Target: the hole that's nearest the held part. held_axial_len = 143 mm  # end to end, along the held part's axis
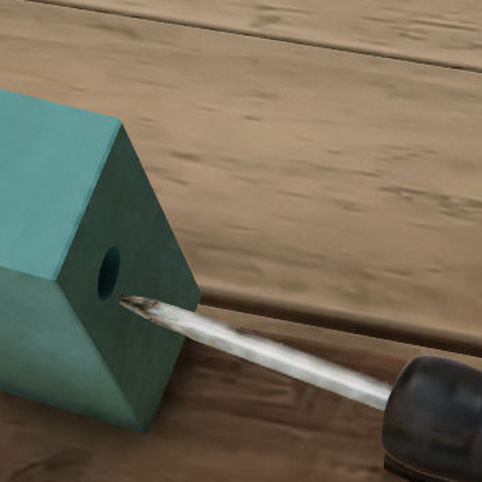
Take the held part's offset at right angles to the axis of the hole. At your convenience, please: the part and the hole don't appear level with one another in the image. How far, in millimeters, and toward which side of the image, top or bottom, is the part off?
Toward the bottom, 3.7 mm
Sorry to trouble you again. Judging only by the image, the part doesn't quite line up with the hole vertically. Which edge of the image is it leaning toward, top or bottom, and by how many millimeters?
Bottom, 3.7 mm
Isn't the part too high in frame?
No
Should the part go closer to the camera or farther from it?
Closer
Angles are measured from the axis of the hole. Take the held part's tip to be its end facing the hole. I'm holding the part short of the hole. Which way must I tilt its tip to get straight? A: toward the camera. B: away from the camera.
A
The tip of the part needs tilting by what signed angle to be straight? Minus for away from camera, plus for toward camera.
+4°
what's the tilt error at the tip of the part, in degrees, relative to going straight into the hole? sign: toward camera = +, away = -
-4°
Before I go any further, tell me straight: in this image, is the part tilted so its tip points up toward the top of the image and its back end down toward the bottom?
Yes
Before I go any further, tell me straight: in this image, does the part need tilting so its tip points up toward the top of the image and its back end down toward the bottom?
No
